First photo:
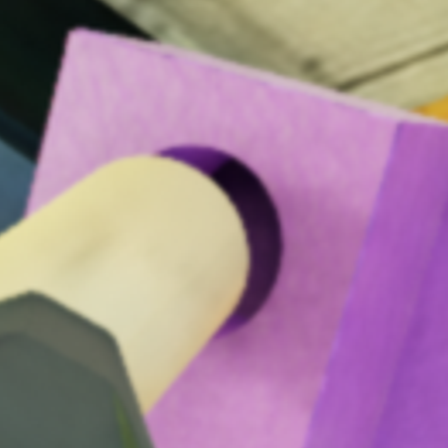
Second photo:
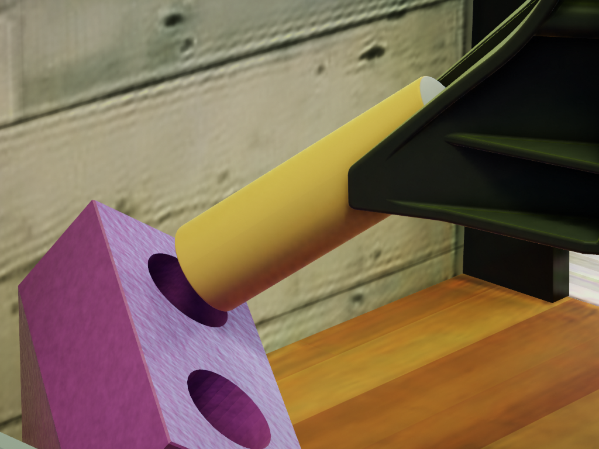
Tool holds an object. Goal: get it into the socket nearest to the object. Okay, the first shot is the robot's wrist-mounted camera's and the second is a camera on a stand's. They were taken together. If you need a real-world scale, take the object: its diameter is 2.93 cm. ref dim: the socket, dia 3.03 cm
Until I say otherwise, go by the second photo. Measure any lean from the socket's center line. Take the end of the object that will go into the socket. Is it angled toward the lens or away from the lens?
Away from the lens
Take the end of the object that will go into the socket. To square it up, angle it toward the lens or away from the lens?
Toward the lens
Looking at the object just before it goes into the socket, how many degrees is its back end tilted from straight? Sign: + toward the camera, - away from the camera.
+3.5°
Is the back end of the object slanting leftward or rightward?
It slants rightward.
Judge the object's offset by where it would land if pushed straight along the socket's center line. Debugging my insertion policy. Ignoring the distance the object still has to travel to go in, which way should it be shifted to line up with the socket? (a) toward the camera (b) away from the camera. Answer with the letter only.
b
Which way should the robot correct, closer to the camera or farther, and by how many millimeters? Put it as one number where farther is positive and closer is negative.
+1.5 mm
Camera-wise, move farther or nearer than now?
Farther
